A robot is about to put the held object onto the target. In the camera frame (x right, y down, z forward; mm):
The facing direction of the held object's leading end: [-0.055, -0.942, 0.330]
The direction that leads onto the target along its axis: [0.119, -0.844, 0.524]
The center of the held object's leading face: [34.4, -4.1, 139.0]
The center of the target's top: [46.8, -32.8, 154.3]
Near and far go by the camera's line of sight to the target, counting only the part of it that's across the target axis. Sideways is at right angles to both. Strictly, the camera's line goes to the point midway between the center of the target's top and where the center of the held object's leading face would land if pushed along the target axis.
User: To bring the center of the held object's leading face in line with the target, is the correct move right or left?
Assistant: right
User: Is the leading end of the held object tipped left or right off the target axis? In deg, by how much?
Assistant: 6° left
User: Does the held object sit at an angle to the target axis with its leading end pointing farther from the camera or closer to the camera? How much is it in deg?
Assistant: 15° closer
